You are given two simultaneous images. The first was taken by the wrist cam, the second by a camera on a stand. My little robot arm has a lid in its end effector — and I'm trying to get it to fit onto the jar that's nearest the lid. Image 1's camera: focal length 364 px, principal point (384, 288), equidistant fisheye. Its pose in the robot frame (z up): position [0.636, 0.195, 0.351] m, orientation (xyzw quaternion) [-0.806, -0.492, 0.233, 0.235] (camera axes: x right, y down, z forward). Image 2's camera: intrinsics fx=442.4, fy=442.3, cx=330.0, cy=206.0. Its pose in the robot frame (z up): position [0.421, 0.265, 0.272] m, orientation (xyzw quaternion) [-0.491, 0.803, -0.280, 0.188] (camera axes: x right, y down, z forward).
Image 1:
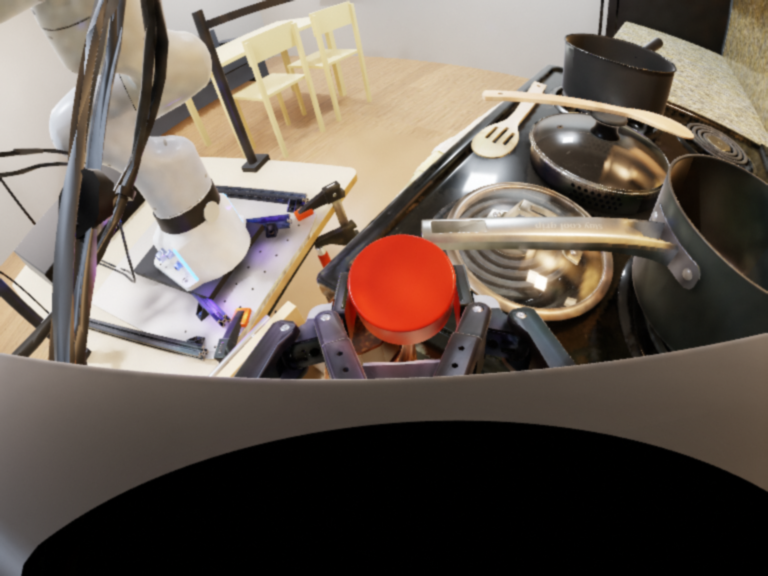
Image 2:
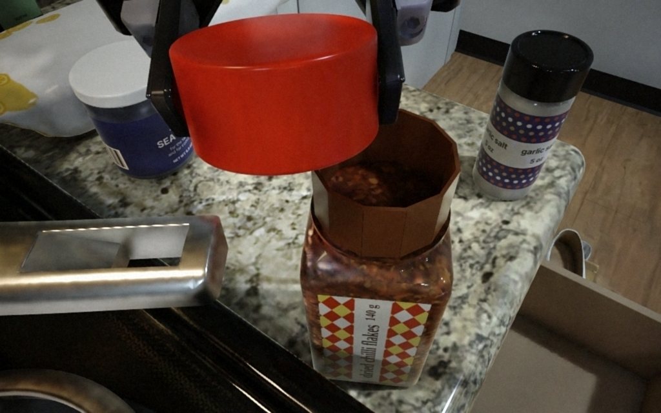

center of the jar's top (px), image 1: (355, 319)
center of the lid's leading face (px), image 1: (404, 299)
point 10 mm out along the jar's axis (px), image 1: (352, 310)
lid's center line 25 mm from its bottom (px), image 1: (401, 282)
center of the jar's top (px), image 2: (384, 154)
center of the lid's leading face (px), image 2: (286, 132)
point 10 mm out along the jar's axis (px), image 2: (386, 130)
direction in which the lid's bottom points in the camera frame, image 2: [0.07, 0.82, 0.57]
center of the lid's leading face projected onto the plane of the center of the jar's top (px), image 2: (290, 163)
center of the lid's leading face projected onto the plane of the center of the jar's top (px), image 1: (406, 312)
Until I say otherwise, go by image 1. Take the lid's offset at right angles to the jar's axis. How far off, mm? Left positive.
-31 mm
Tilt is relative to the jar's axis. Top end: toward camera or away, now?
toward
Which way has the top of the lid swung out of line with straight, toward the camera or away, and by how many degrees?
Toward the camera, 16°
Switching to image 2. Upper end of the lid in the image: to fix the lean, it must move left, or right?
right
